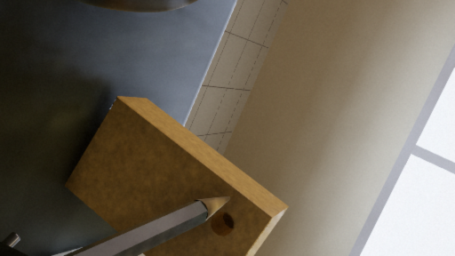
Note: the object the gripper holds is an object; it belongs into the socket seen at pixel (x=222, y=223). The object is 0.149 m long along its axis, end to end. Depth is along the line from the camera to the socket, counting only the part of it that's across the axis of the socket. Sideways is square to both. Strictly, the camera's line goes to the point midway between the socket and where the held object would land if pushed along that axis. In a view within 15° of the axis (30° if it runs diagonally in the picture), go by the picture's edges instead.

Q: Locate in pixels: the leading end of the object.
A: [229, 197]
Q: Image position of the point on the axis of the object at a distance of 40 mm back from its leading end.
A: [140, 238]
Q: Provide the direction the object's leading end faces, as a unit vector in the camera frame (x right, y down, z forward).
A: [0.54, -0.14, 0.83]
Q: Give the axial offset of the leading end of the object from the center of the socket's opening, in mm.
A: 7.4 mm
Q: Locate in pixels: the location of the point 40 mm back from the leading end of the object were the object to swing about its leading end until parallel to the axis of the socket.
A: [173, 221]
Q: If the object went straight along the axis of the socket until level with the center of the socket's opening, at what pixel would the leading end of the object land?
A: [236, 194]
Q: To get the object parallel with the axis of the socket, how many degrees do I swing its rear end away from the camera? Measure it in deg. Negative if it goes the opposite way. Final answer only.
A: -16
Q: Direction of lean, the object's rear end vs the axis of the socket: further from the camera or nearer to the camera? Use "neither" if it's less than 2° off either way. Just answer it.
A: further
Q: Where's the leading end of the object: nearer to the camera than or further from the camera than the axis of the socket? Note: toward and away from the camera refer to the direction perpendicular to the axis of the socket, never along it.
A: nearer
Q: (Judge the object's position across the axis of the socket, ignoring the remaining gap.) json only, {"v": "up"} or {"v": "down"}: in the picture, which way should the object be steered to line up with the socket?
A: {"v": "down"}
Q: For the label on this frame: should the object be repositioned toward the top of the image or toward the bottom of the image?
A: Bottom
